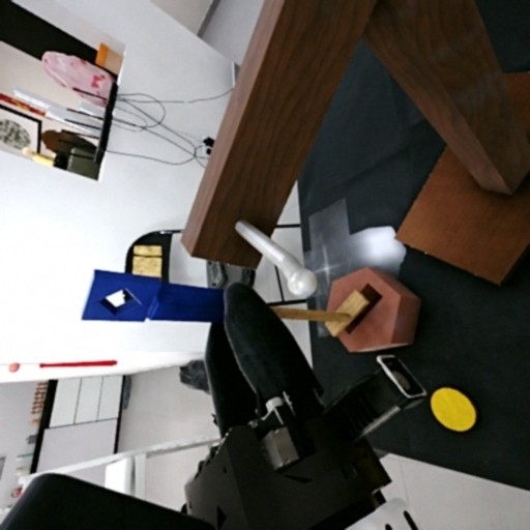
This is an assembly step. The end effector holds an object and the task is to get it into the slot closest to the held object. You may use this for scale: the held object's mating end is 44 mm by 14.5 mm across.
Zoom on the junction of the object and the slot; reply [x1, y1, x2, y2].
[190, 180, 420, 410]
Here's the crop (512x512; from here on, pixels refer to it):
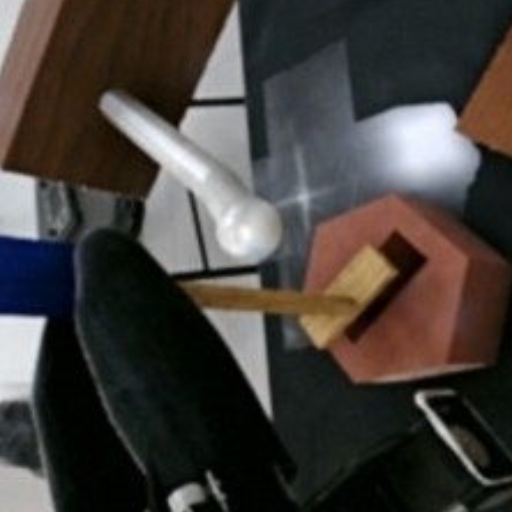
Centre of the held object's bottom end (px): [350, 297]
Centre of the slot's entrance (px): [373, 287]
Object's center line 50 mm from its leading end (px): [264, 290]
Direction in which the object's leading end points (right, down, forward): [0.77, 0.16, 0.61]
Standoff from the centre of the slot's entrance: 19 mm
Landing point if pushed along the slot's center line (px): [377, 300]
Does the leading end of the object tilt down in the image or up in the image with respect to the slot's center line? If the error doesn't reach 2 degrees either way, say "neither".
neither
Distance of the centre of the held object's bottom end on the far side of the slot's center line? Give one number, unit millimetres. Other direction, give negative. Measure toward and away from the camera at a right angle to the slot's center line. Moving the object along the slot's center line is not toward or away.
-2
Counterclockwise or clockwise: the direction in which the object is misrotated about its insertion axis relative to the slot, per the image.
clockwise
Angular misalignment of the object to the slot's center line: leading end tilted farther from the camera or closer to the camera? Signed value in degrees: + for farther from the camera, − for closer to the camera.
0
